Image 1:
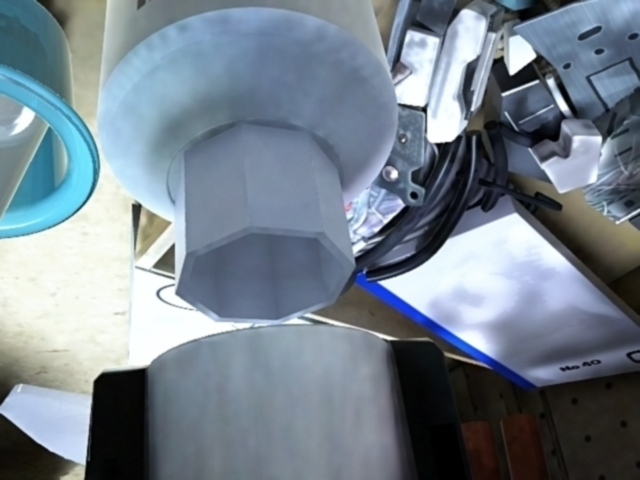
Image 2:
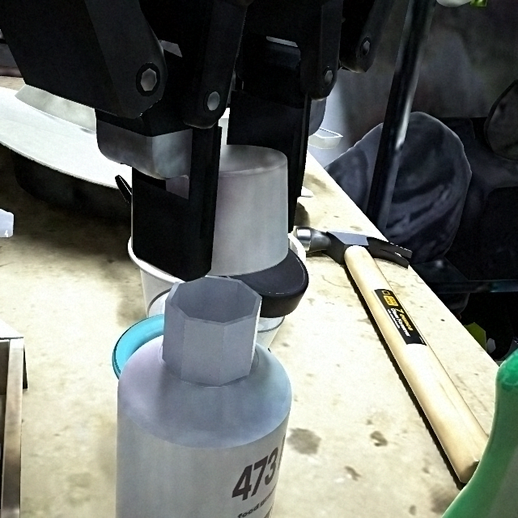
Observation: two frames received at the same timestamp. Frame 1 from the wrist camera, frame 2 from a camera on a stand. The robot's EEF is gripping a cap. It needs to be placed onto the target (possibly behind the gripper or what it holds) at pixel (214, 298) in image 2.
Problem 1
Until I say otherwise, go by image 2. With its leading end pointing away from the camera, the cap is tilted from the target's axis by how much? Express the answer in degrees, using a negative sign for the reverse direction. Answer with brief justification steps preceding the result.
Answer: If it were straight, the cap would be seen about 63° from end-on
It's seen about 69° from end-on
Its back end leans 69 - 63 = 6° further from the camera, so its leading end points nearer to the camera
Final answer: -6

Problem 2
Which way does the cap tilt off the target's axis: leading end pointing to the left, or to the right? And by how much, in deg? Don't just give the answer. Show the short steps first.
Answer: Leading end at (226, 252)
20 mm back along its center line: (223, 178)
If it were straight, that would be at (234, 181)
The difference has a component of 10.8 px to the left
At about 3.99 px/mm, that's 10.8 / 3.99 = 2.7 mm
Its back end leans asin(2.7 / 20) = 8° that way, so its leading end points to the right
Final answer: 8 degrees right

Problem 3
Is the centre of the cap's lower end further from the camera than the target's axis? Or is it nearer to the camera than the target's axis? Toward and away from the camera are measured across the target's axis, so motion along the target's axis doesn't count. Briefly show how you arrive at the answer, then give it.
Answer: Image 2: leading end at (226, 252), target at (214, 298)
Image 1: leading end at (269, 365), target at (264, 280)
Let g be the gap along the axis, d the offset away from image 2's camera, and s the offset to the right in image 2
s ≈ 1.9 mm
In image 2 it looks 12.2 mm out along the axis: 0.86 g + 0.52 d = 12.2
In image 1 it looks -0.3 mm across the axis (right is positive): -0.8 d - 0.6 s = -0.3
Solving: g = 14.8 mm, d = -1.0 mm
Final answer: Nearer
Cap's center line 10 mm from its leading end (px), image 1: (276, 441)
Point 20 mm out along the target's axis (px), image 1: (276, 407)
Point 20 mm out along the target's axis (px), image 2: (221, 232)
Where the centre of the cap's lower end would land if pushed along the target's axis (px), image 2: (221, 300)
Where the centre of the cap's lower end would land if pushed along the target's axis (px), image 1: (261, 272)

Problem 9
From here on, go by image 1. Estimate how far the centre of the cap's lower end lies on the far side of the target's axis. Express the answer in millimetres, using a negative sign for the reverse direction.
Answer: -2.2

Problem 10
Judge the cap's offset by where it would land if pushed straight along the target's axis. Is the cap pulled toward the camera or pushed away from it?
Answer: pulled
